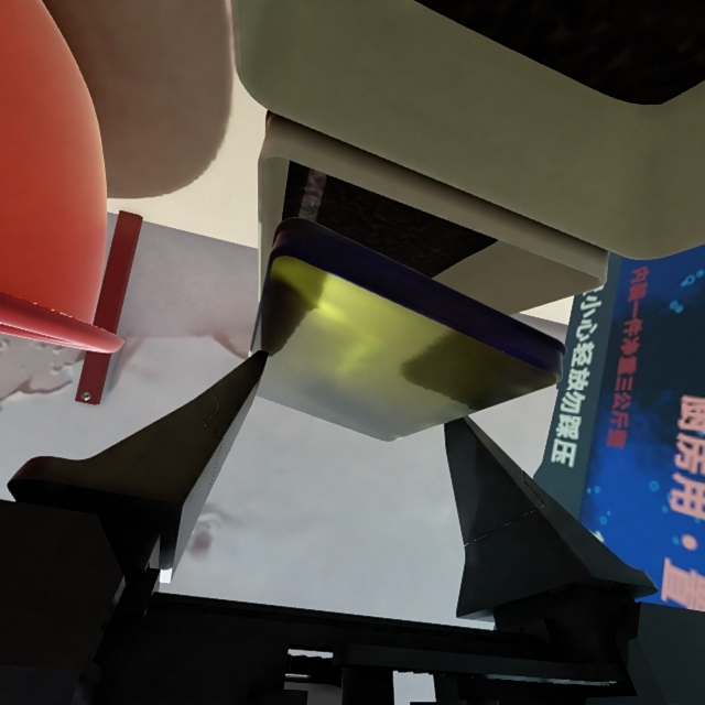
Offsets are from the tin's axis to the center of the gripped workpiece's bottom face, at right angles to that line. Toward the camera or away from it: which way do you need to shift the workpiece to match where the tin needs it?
Toward

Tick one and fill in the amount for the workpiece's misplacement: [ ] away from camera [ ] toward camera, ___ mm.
Away from camera, 18.7 mm

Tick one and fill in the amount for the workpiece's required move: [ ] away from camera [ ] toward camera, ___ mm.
Toward camera, 18.7 mm

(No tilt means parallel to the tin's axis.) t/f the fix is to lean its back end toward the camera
false

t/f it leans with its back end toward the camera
true

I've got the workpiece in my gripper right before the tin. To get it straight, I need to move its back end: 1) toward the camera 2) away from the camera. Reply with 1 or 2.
2

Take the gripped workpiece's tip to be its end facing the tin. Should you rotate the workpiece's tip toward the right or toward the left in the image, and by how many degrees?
Toward the left, 3°

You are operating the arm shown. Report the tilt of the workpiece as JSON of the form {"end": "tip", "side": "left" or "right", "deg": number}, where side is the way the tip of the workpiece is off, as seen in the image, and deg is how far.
{"end": "tip", "side": "right", "deg": 3}

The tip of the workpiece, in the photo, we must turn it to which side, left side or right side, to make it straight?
left
